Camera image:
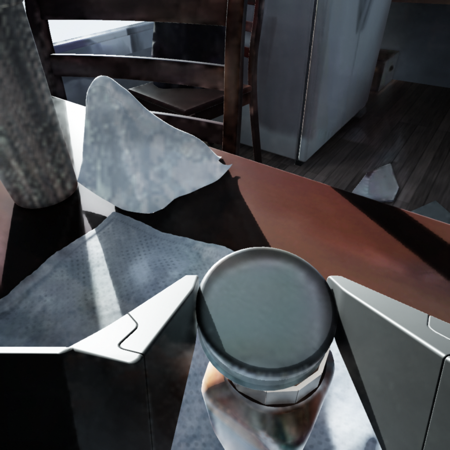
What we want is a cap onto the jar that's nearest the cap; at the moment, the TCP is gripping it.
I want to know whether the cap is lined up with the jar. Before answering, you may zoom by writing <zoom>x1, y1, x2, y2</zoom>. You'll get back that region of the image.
<zoom>130, 220, 340, 430</zoom>
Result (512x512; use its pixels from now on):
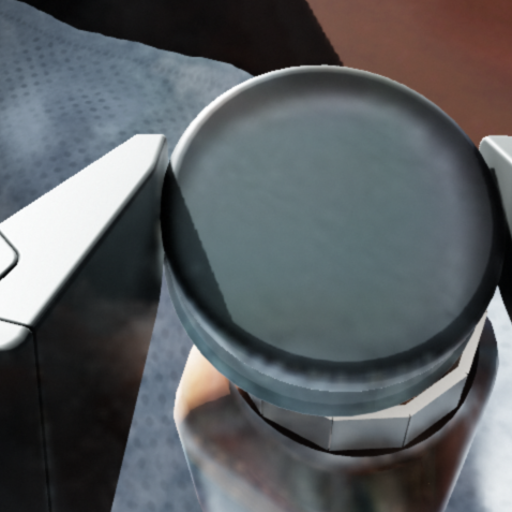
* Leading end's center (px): [322, 245]
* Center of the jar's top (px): [350, 285]
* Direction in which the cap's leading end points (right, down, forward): [0.00, 0.66, 0.75]
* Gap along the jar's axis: 6.6 mm
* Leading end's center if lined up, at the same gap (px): [353, 257]
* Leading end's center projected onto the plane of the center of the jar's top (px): [320, 273]
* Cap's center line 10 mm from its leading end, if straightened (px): [325, 199]
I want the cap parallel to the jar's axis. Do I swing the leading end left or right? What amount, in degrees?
Right, 3 deg
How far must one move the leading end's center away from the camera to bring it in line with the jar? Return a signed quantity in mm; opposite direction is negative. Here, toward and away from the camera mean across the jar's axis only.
-1.2
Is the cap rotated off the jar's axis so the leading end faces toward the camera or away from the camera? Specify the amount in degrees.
Away, 8 deg
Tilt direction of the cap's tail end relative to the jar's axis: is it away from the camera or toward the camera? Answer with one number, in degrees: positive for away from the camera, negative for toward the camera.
-8
